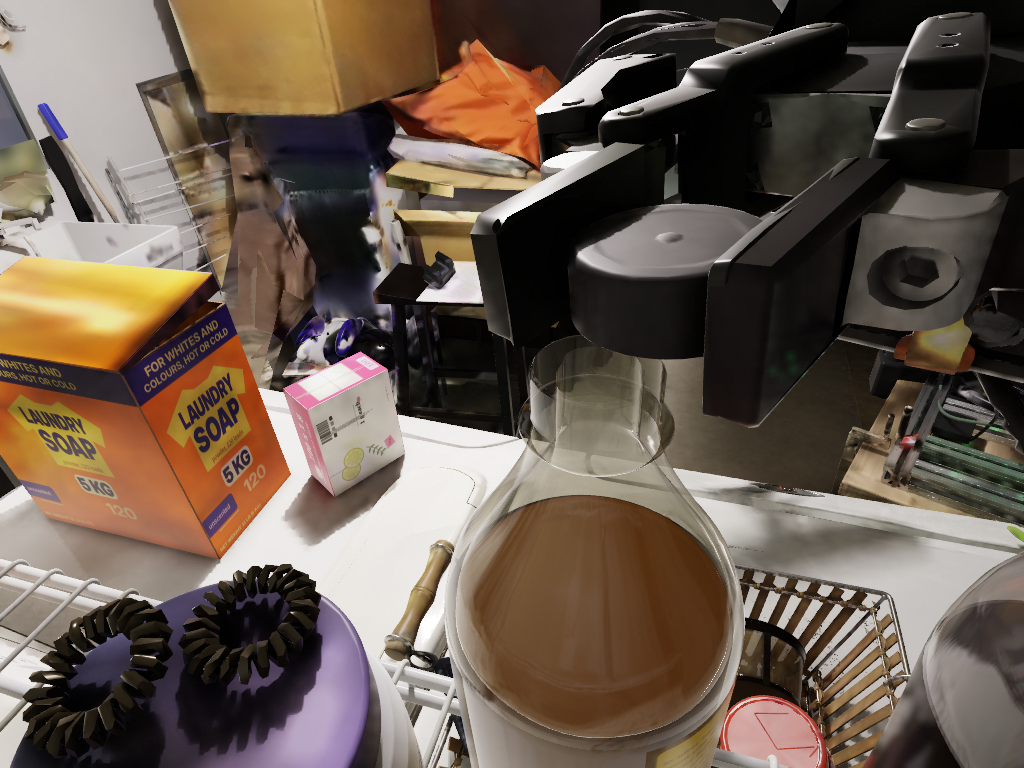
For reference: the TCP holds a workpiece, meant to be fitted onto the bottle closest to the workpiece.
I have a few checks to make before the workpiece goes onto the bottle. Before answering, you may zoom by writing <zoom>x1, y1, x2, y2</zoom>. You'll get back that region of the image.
<zoom>420, 100, 880, 560</zoom>
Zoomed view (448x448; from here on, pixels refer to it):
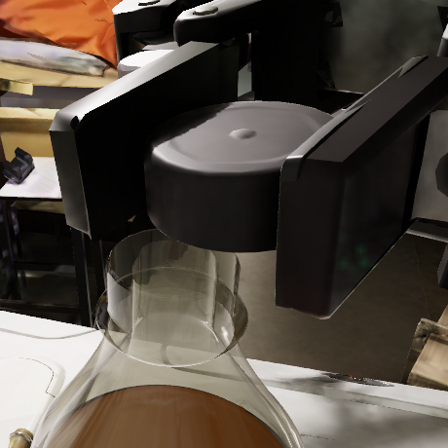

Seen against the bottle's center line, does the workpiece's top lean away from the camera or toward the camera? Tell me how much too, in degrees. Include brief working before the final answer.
Leading end at (241, 202)
10 mm back along its center line: (242, 143)
If it were straight, that would be at (247, 142)
The difference has a component of 0.5 px toward the camera
At about 2.52 px/mm, that's 0.5 / 2.52 = 0.2 mm
Its top leans asin(0.2 / 10) = 1° that way, so its leading end points away from the camera
So: toward, 1°

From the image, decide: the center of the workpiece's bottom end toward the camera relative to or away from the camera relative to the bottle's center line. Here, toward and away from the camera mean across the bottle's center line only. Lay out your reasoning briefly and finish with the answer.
Leading end at (241, 202), bottle at (171, 257)
Gap along the axis ≈ 14.0 mm
Pushed straight on, it lands at (234, 274)
Its miss has a component of 13.5 px toward the camera
Scale that way ≈ 3.08 px/mm
Offset = 13.5 / 3.08 = 4.4 mm
So: toward

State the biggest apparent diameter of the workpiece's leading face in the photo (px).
197 px

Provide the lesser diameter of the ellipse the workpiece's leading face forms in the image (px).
92 px

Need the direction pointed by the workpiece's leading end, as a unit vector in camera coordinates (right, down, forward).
[0.14, 0.82, 0.56]
